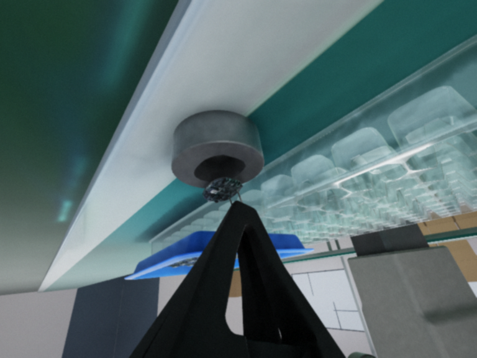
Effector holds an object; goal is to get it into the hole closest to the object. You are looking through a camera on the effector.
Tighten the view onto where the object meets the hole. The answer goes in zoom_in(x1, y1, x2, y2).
zoom_in(180, 130, 280, 230)
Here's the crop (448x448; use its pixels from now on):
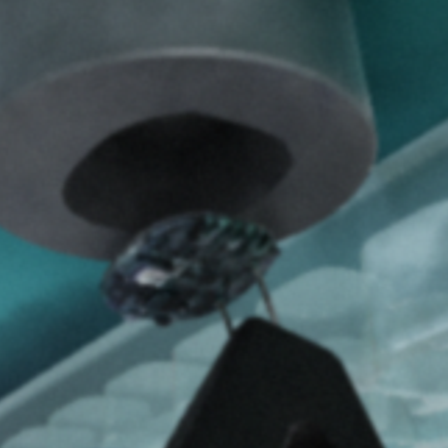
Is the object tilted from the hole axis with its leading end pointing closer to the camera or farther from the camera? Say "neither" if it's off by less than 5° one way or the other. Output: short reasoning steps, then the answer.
If it were straight, the object would be seen about 66° from end-on
It's seen about 58° from end-on
Its back end leans 66 - 58 = 8° closer to the camera, so its leading end points farther from the camera
Answer: farther
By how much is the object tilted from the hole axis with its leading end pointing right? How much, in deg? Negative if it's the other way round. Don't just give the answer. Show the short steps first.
Leading end at x=188, y=267
10 mm back along its center line: x=200, y=334
If it were straight, that would be at x=194, y=339
The difference has a component of 6.8 px right
At about 7.97 px/mm, that's 6.8 / 7.97 = 0.9 mm
Its back end leans asin(0.9 / 10) = 5° that way, so its leading end points left
Answer: -5
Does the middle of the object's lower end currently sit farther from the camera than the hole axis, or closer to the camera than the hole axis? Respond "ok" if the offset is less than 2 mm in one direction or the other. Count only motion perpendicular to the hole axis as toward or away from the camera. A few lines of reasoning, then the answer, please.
Leading end at x=188, y=267, hole at x=175, y=181
Gap along the axis ≈ 2.0 mm
Pushed straight in, it lands at x=187, y=253
Its miss has a component of 72.8 px farther from the camera
Scale that way ≈ 3.7 px/mm
Offset = 72.8 / 3.7 = 19.7 mm
Answer: farther
